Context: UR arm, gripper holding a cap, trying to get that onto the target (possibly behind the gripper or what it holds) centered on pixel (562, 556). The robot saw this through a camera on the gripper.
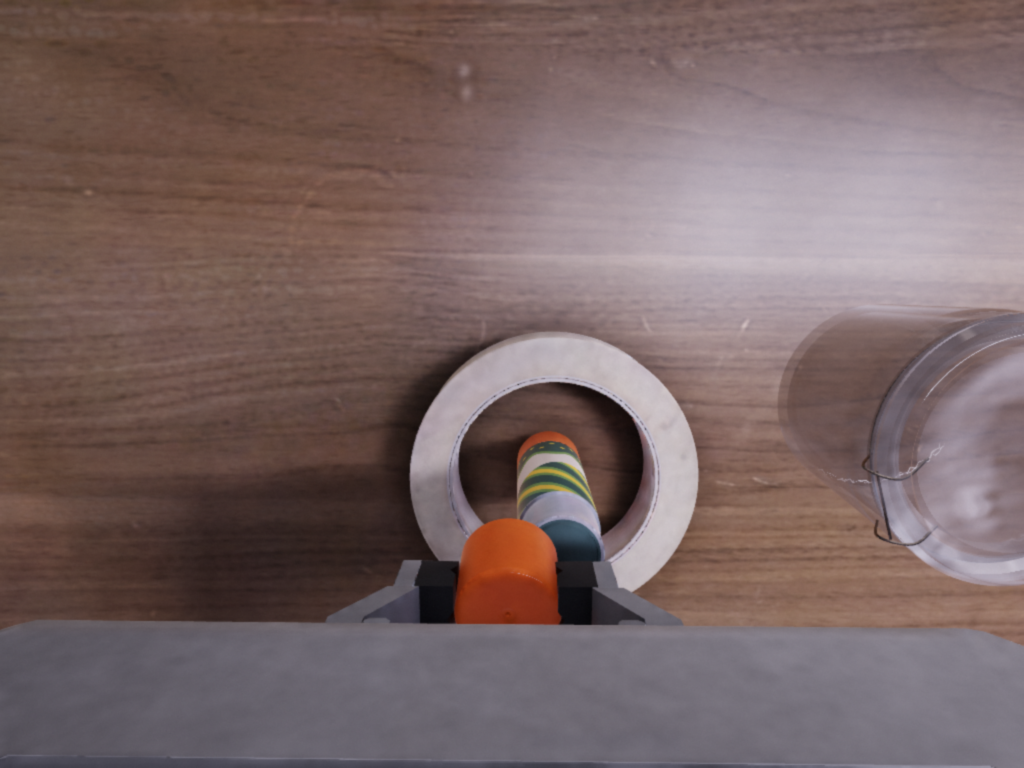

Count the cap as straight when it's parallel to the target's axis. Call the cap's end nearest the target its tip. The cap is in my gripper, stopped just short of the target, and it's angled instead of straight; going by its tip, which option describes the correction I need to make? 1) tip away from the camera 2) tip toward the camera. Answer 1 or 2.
1
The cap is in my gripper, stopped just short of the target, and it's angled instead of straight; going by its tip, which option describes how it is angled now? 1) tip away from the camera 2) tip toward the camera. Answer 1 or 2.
2
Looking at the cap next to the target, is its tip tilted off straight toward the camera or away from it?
Its tip is tilted off toward the camera.
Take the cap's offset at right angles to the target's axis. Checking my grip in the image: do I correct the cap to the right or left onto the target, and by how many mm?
Right, 15 mm
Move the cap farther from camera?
Yes
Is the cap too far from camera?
No
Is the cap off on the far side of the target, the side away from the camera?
No
